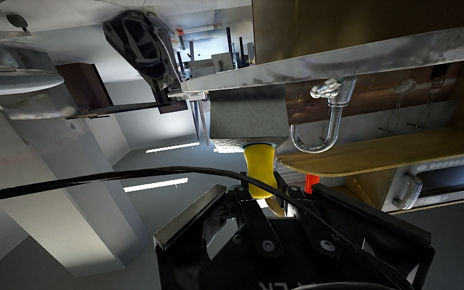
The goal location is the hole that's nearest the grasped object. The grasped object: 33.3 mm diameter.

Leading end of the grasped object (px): [258, 148]
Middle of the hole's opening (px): [256, 147]
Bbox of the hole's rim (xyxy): [242, 142, 272, 150]
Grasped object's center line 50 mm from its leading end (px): [261, 196]
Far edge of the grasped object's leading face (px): [258, 153]
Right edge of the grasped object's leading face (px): [273, 147]
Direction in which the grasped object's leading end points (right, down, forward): [0.00, -0.94, 0.35]
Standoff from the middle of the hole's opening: 3.2 mm
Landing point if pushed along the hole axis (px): [258, 146]
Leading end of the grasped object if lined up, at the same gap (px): [257, 149]
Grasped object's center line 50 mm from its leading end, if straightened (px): [261, 196]
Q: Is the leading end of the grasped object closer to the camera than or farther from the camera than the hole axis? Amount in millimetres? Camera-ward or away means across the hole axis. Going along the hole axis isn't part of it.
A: Unclear from this view: probably between 9.0 mm closer and 11.0 mm farther. I'd look again from closer, or from another side.
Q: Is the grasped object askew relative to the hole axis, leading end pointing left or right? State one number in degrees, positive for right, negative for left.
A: -0.1
